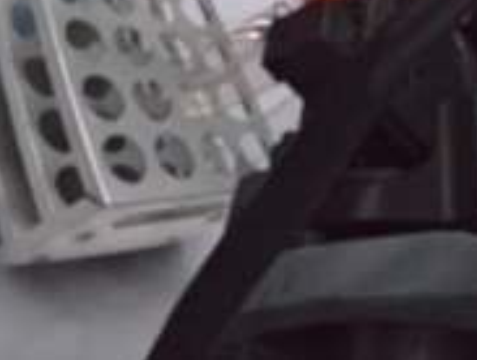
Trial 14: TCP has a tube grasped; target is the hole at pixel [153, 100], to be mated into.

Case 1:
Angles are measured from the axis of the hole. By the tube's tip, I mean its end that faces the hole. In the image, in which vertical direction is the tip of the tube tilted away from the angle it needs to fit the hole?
Up
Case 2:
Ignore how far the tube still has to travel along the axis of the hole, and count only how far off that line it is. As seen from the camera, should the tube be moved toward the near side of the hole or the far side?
far
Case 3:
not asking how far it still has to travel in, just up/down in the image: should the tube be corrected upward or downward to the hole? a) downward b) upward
b
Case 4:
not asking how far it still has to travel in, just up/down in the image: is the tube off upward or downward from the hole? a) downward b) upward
a
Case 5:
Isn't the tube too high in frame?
No
